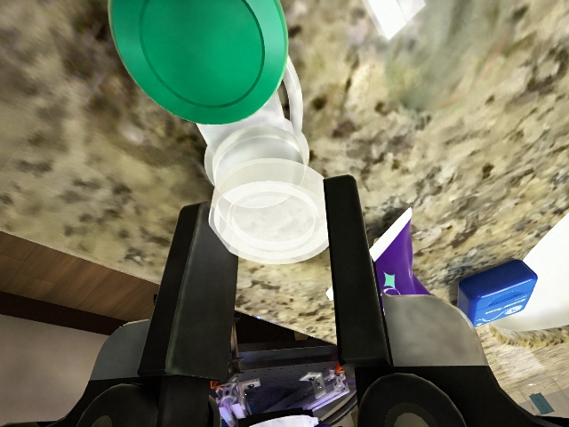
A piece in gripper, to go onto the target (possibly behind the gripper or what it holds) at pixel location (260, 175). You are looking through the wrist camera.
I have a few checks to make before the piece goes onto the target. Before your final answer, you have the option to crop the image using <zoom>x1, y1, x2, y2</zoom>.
<zoom>170, 30, 390, 250</zoom>
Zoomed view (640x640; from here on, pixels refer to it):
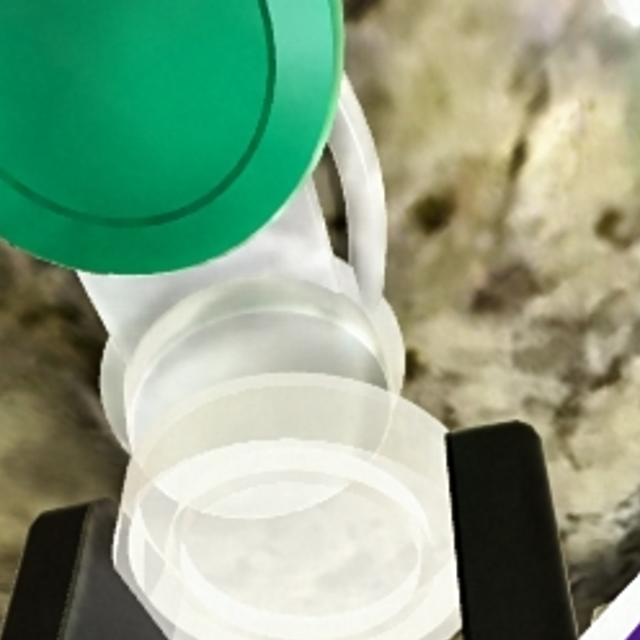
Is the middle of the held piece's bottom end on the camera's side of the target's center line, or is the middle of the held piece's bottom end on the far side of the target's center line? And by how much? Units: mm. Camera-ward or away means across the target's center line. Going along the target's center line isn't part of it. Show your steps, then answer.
Leading end at (304, 517), target at (264, 422)
Gap along the axis ≈ 12.4 mm
Pushed straight on, it lands at (285, 438)
Its miss has a component of 19.5 px away from the camera
Scale that way ≈ 8.21 px/mm
Offset = 19.5 / 8.21 = 2.4 mm
Answer: far side, 2.4 mm
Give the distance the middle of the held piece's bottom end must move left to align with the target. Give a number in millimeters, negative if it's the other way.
1.7
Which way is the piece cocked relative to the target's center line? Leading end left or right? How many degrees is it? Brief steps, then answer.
Leading end at (304, 517)
10 mm back along its center line: (298, 605)
If it were straight, that would be at (323, 596)
The difference has a component of 26.3 px left
At about 12.25 px/mm, that's 26.3 / 12.25 = 2.1 mm
Its rear end leans asin(2.1 / 10) = 12° that way, so its leading end points right
Answer: right, 12°
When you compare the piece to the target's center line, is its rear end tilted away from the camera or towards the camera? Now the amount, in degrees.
away, 3°
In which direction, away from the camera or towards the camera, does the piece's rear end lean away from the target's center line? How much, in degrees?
away, 3°
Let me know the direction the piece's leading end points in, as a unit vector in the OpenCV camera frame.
[0.02, -0.73, 0.68]
